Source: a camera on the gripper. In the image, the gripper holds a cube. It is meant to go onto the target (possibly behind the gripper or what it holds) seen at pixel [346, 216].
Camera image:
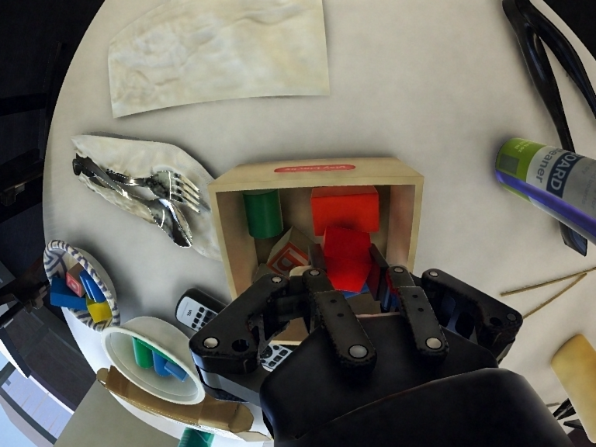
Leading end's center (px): x=343, y=244
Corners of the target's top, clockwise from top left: x=310, y=198, x=379, y=193, x=379, y=232, x=314, y=237
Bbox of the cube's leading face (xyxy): [318, 224, 370, 261]
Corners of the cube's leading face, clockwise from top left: x=326, y=224, x=370, y=232, x=358, y=261, x=318, y=255
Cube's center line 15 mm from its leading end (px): x=343, y=259
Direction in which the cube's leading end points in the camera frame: [0.13, -0.61, 0.78]
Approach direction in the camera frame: [0.10, -0.39, 0.91]
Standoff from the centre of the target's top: 10.1 mm
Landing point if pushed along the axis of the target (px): x=342, y=237
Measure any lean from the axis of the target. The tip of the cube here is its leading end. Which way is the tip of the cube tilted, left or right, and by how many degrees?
Right, 5 degrees
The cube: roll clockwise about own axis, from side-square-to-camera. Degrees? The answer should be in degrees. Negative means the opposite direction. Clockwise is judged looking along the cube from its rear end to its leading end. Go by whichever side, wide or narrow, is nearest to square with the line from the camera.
+13
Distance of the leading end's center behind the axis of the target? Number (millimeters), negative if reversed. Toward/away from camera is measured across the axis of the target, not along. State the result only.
+16.5
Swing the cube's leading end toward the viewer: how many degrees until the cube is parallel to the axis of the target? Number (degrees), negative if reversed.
-14
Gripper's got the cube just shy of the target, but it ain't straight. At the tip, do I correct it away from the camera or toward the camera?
Away
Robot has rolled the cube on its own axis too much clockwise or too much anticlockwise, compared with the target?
clockwise
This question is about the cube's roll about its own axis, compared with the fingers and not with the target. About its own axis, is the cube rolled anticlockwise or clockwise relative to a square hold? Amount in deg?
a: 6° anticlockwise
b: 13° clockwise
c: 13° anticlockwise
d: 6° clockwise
d
